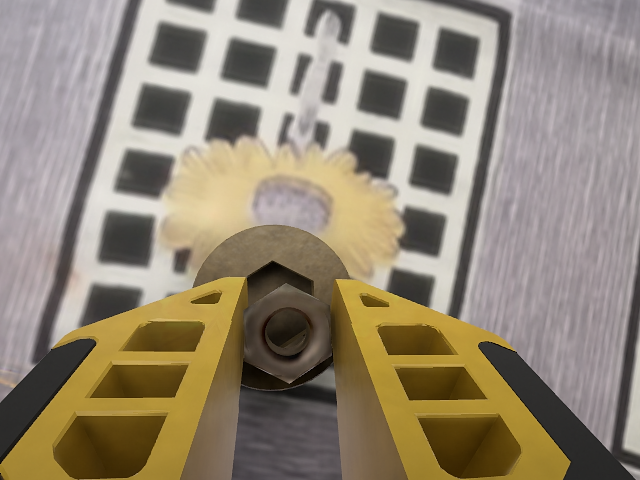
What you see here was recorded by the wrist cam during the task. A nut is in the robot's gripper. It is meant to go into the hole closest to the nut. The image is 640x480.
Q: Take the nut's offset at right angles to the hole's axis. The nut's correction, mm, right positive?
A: -3.0 mm

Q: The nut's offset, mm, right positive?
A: 3.0 mm

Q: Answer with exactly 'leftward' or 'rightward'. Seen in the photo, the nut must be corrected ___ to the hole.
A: leftward

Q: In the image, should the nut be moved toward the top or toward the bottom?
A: Top

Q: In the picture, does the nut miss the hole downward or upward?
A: It misses downward in the picture.

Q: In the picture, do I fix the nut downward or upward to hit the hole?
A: Fix it upward in the picture.
